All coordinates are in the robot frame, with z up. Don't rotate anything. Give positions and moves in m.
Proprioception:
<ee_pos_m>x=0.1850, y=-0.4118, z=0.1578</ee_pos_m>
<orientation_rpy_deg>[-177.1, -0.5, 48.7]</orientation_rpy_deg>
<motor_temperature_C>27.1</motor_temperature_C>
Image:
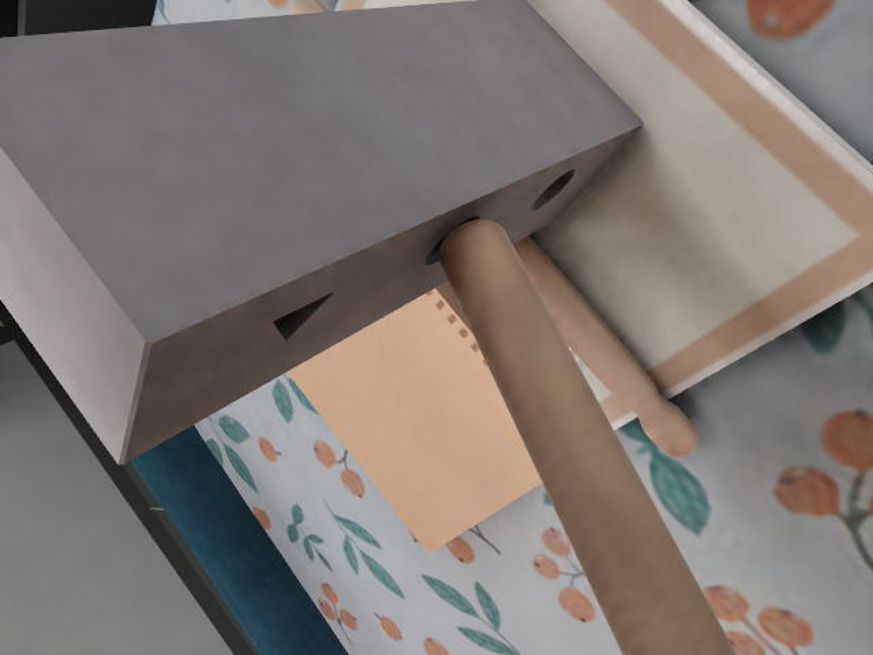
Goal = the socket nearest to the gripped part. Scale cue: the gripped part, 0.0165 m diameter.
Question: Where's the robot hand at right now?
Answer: x=0.1850, y=-0.4118, z=0.1578
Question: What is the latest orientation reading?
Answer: [-177.1, -0.5, 48.7]
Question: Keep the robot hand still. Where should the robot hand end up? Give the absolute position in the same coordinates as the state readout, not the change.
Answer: x=0.1850, y=-0.4118, z=0.1578
